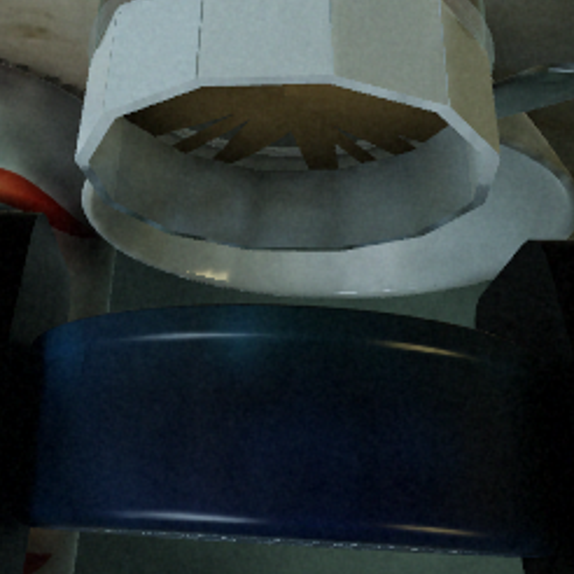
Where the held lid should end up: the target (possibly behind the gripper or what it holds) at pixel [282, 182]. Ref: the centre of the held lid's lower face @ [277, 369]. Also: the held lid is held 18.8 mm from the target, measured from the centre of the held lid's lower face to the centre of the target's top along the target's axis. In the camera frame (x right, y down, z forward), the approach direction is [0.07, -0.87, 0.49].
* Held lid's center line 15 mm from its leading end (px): [276, 528]
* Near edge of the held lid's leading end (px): [278, 302]
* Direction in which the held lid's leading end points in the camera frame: [0.05, -0.88, 0.48]
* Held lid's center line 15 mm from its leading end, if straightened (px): [273, 528]
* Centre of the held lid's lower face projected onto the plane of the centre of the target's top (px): [280, 204]
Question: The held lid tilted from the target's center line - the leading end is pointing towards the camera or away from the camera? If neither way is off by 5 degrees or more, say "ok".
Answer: ok
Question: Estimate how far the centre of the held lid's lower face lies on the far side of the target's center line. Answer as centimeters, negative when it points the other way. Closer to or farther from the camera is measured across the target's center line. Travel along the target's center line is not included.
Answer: 0.63
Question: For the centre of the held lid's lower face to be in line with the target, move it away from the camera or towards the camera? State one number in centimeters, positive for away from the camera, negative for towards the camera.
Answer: -0.63
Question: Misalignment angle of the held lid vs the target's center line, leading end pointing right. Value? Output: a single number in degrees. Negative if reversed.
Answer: -1
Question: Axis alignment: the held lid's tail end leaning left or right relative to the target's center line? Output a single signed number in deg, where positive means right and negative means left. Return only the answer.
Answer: 1
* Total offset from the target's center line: 0.63 cm
